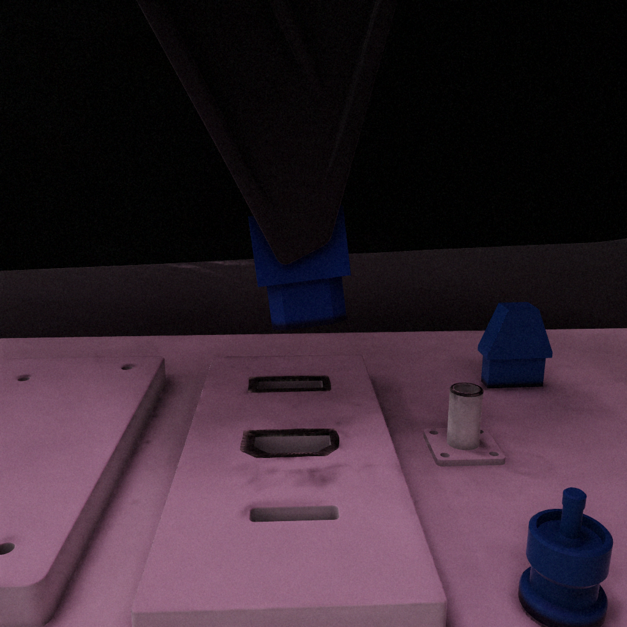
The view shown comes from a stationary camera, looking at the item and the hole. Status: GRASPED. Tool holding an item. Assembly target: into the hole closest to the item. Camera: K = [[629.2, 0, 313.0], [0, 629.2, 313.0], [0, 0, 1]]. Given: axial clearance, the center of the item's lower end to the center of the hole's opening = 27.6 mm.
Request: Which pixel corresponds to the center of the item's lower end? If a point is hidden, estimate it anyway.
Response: (309,323)

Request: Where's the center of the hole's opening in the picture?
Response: (292,442)

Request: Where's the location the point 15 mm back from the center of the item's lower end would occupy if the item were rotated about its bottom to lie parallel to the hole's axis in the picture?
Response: (309,260)

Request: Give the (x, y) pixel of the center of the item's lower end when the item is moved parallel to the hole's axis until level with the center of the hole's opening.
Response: (310,430)

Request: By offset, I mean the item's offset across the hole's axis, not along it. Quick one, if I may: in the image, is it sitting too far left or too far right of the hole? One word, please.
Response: right

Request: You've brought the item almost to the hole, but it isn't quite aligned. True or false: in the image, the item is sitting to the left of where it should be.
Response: False

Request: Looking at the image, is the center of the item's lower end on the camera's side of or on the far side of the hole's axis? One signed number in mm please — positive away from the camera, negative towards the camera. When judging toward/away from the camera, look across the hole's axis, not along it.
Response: +6

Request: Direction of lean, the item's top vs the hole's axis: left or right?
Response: Left

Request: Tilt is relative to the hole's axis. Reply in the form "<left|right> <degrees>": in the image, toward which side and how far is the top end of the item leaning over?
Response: left 7

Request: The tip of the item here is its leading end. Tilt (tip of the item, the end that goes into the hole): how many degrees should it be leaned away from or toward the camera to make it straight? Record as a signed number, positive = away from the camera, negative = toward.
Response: 7°

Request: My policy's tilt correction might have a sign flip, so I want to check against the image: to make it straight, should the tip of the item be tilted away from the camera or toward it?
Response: The tip should be tilted away from the camera.
